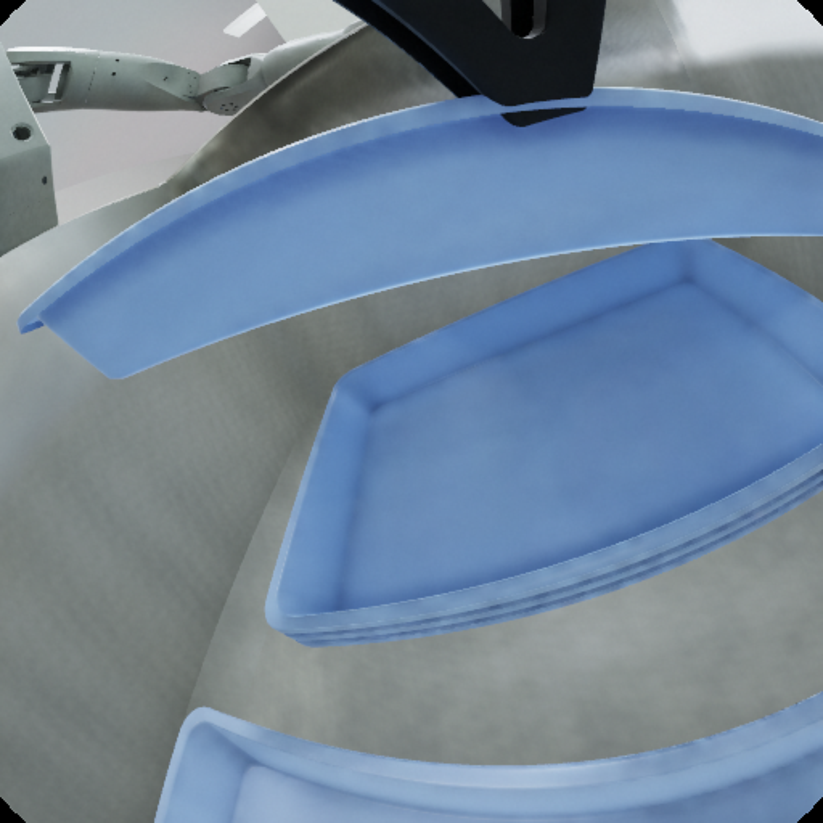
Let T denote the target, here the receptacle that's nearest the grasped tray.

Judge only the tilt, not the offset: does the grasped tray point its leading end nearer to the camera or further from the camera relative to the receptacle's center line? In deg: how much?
Nearer, 10.2 degrees

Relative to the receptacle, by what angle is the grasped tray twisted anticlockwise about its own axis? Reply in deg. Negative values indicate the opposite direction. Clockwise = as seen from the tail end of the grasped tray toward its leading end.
3.7

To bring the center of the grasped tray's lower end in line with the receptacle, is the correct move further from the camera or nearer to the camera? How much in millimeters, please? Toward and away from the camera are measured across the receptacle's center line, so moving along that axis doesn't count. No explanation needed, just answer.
Nearer, 8.5 mm

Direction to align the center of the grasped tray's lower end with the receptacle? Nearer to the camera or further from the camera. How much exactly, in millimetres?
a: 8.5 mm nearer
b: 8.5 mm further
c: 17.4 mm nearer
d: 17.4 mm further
a

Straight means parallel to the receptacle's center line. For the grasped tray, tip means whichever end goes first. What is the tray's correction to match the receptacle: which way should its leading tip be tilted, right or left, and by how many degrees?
Right, 12.6 degrees

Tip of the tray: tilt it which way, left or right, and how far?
12.6° to the right

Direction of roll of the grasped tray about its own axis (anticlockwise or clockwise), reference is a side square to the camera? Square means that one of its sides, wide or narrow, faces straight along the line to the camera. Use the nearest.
Anticlockwise
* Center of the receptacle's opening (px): [552, 371]
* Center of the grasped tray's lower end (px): [499, 236]
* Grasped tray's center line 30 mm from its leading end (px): [483, 167]
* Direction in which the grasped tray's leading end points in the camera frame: [0.25, 0.86, 0.44]
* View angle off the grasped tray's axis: 86.0 degrees
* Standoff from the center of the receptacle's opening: 65.7 mm
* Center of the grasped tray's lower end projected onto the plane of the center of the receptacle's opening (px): [550, 361]
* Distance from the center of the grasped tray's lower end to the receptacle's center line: 8.5 mm
